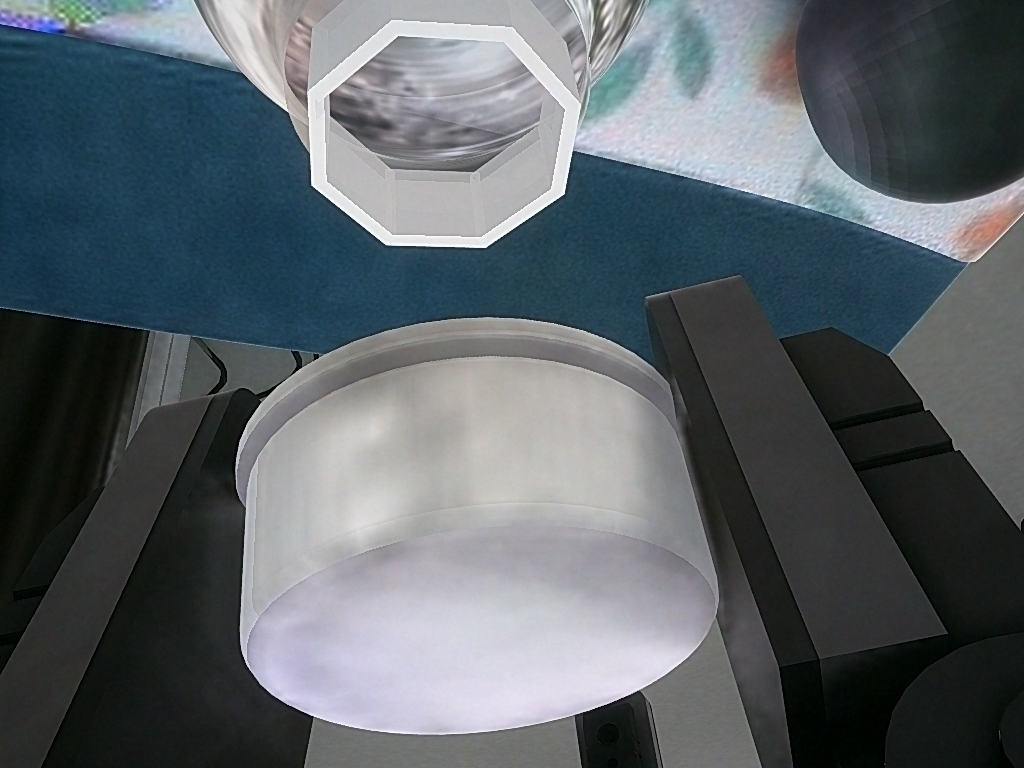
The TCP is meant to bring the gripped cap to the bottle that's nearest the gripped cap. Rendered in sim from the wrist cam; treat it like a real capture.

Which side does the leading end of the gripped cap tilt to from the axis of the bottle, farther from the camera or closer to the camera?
closer
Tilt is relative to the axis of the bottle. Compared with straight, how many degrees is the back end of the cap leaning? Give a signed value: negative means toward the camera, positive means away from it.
+2.5°
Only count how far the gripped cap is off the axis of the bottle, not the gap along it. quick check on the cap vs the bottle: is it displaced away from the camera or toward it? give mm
away from the camera, 3.0 mm
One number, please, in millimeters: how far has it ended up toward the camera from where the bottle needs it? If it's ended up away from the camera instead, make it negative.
-3.0 mm
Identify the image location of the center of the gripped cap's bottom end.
(466, 466)
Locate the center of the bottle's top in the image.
(443, 146)
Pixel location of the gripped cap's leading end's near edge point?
(452, 316)
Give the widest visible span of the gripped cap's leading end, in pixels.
451 px
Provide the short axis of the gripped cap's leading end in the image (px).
256 px
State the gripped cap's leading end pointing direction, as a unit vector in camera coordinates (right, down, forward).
[-0.11, -0.77, 0.62]
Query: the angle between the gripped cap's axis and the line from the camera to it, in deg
55.9°
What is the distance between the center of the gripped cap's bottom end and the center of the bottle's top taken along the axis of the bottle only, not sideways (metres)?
0.0342 m
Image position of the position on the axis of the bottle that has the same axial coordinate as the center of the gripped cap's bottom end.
(470, 440)
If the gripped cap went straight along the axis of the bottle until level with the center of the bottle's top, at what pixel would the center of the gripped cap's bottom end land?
(441, 173)
